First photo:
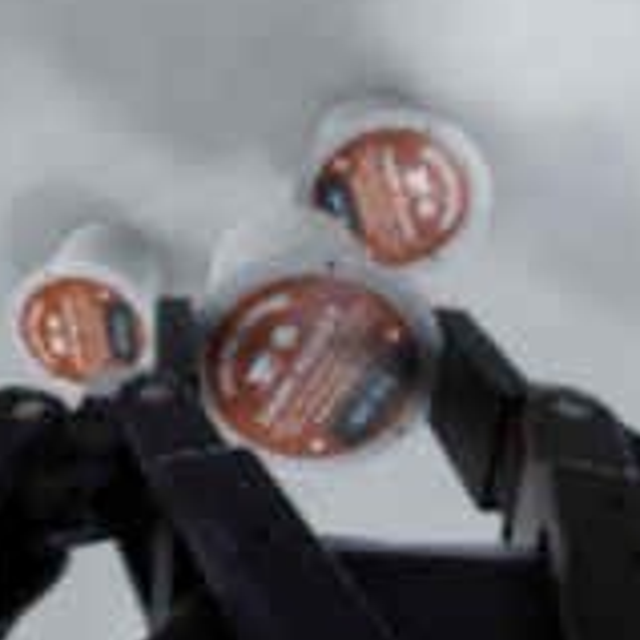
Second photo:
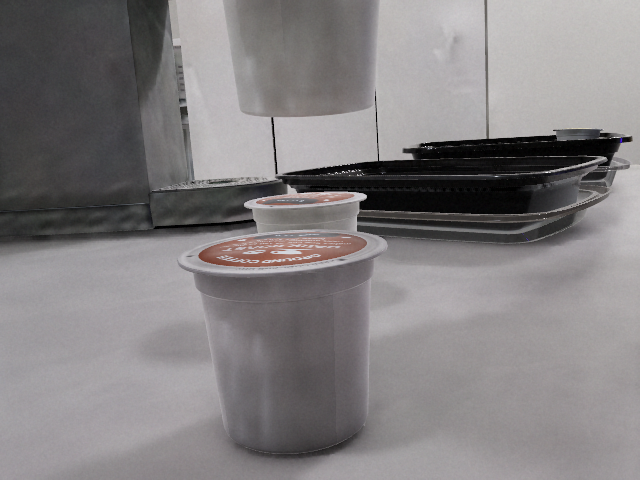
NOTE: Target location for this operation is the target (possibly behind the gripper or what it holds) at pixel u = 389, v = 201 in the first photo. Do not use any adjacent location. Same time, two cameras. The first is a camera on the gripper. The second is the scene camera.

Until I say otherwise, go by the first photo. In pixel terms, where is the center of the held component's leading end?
(287, 276)
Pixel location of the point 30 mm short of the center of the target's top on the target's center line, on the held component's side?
(399, 253)
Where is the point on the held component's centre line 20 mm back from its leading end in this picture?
(296, 312)
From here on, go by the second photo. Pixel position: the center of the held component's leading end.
(307, 108)
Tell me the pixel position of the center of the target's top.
(282, 243)
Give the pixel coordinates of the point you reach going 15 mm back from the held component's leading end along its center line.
(304, 51)
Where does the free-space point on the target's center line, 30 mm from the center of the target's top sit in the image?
(273, 118)
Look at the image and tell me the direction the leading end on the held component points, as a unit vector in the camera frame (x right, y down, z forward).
[0.05, 0.94, 0.33]
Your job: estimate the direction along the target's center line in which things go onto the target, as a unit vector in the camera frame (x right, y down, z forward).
[0.07, 0.98, 0.18]
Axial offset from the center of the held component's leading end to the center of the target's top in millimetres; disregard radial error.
32.6 mm
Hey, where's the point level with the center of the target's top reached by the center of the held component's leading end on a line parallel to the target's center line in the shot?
(315, 225)
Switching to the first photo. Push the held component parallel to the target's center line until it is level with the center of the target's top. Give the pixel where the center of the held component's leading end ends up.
(290, 219)
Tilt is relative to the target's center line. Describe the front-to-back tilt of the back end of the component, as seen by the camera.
Leaning toward the camera
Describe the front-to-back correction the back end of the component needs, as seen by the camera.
Leaning away from the camera
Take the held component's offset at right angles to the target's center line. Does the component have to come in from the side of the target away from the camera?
Yes
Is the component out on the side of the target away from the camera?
Yes
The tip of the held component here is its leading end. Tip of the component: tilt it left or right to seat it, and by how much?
Right by 7°
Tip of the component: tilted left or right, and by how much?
Left by 7°
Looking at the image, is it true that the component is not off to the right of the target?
Yes
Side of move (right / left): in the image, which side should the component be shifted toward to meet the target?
Right
